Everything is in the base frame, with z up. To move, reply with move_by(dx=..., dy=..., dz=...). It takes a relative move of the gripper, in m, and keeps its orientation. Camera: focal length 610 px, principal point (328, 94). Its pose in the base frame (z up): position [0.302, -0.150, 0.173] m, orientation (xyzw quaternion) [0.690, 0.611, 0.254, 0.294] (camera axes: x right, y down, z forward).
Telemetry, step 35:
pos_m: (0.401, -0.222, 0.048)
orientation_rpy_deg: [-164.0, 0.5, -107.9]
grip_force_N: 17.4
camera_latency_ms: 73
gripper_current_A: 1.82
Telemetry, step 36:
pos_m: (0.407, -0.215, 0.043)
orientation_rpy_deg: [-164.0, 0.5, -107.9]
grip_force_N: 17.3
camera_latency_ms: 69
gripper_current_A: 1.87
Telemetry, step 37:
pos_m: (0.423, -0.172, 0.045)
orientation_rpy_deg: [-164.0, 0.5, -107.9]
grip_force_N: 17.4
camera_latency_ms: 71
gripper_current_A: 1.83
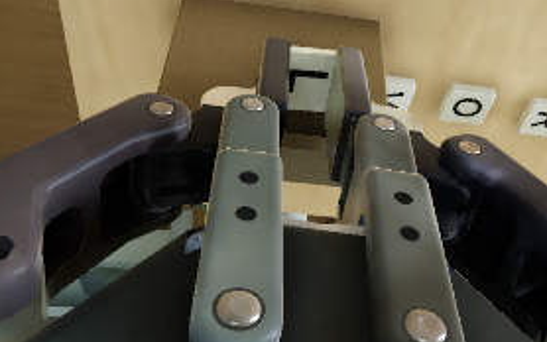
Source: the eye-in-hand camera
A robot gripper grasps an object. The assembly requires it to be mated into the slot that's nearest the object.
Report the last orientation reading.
[-164.0, 0.5, -107.9]
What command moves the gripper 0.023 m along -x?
move_by(dx=-0.023, dy=0.000, dz=0.000)
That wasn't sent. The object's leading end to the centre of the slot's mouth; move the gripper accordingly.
move_by(dx=0.003, dy=0.003, dz=0.004)
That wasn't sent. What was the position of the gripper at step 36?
(0.407, -0.215, 0.043)
